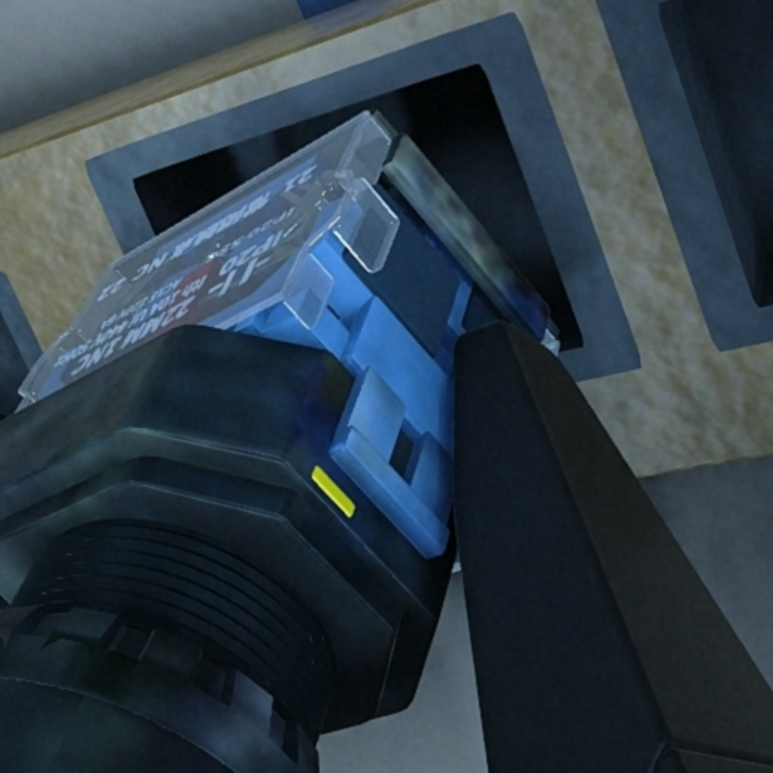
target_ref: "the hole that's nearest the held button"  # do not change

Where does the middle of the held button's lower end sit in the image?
(328, 295)
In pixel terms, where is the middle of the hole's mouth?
(348, 259)
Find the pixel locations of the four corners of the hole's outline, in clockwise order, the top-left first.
(130, 178), (481, 61), (586, 346), (238, 424)
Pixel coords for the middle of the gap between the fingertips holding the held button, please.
(275, 420)
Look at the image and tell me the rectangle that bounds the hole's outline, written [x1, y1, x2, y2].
[130, 61, 586, 424]
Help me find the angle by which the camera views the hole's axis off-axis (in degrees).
29 deg
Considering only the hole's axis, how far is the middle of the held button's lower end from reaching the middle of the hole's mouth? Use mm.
8.4 mm
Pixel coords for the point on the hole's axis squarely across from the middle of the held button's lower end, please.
(319, 294)
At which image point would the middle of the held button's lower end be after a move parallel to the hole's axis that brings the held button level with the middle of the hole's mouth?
(357, 259)
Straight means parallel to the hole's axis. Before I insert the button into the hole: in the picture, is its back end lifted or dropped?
Dropped
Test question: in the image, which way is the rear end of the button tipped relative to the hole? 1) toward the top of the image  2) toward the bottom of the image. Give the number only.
2
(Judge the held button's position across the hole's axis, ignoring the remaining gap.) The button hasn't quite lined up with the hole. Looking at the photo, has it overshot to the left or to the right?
It has overshot to the right.
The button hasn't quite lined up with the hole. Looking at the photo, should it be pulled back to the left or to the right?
It should be pulled back to the left.
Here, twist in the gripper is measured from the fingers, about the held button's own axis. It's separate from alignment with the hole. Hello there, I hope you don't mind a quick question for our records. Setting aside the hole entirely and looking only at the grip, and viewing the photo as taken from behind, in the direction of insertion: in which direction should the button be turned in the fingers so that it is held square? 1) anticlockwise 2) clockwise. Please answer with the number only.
2
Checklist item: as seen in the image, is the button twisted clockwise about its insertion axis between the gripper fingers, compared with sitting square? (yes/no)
No
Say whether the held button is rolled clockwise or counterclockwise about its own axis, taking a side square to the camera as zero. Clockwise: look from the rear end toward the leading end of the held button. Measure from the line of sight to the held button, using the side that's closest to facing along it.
clockwise
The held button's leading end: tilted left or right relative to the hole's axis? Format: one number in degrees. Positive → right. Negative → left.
-3
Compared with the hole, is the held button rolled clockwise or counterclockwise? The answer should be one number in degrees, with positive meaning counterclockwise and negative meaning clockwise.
13
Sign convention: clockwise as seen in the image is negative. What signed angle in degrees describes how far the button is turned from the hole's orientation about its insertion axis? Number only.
13
